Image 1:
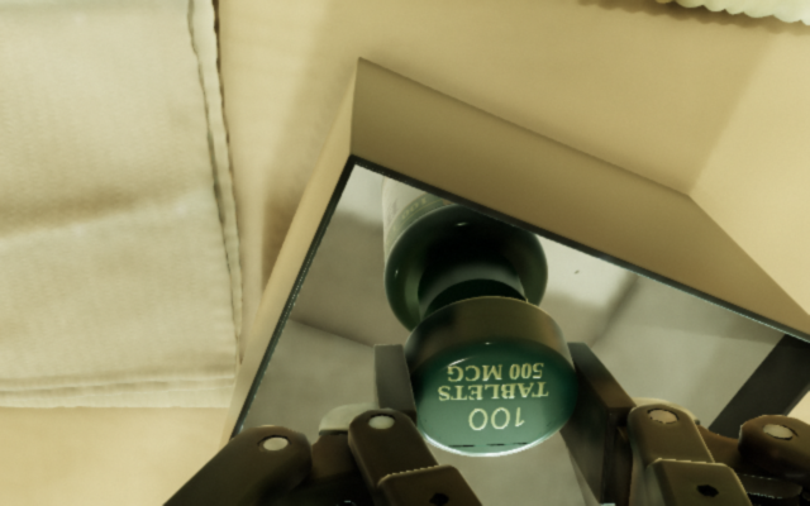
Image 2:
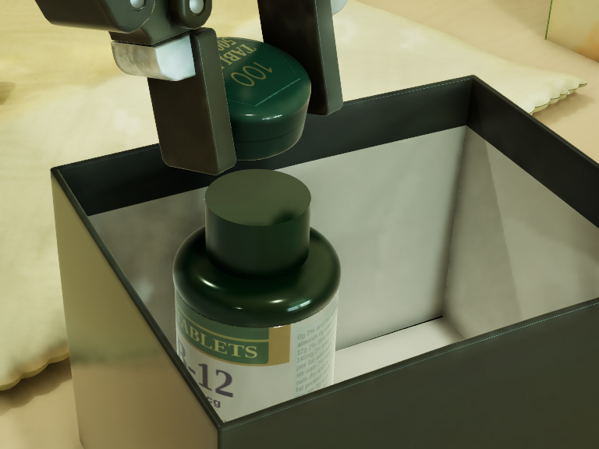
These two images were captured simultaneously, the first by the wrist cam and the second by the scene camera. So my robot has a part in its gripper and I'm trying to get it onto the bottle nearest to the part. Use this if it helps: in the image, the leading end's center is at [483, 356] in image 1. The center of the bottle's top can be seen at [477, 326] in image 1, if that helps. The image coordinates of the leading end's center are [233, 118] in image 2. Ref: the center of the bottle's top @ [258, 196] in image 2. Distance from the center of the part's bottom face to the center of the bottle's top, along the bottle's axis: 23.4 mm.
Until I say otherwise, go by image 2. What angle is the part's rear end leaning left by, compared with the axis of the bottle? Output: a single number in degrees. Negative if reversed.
-6
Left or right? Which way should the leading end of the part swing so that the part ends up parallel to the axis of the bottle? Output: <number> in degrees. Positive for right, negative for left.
6
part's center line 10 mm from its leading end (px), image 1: [488, 387]
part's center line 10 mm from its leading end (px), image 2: [237, 89]
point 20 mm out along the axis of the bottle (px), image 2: [258, 135]
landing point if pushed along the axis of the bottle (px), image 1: [471, 303]
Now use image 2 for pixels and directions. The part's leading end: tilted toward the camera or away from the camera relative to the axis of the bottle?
away
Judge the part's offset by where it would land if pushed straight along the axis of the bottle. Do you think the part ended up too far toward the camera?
No
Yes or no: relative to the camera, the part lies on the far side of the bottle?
Yes
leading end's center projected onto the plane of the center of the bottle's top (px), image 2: [234, 189]
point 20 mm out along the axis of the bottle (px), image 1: [487, 372]
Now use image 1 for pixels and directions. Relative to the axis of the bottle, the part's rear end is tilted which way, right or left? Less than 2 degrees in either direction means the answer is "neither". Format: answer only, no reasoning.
left
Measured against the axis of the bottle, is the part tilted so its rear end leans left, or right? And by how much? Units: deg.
3 degrees left
